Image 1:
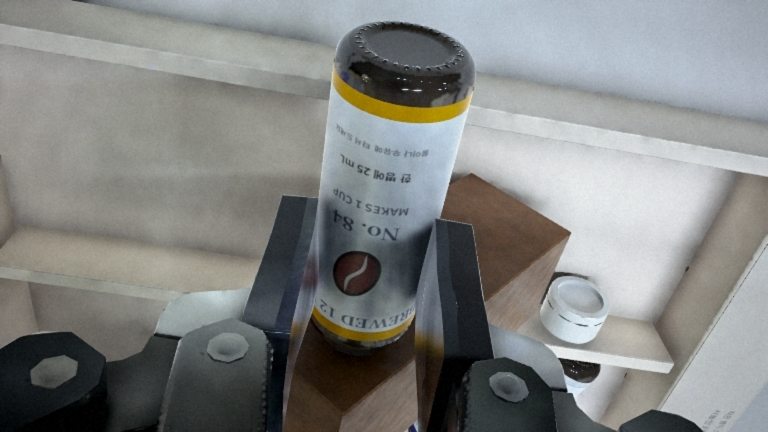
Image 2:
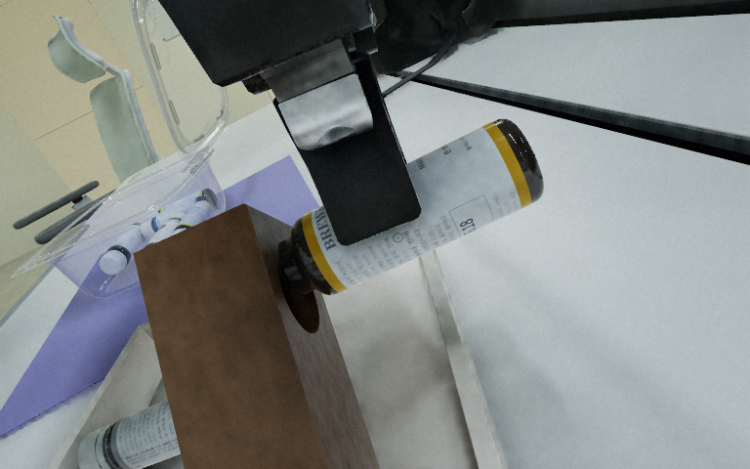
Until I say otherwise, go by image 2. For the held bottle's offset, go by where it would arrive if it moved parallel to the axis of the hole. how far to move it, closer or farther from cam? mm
farther, 3.5 mm

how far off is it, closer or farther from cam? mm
closer, 3.5 mm

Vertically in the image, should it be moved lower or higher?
Lower

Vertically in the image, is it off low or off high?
High

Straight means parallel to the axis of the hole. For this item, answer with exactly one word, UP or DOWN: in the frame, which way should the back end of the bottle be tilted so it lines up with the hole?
DOWN
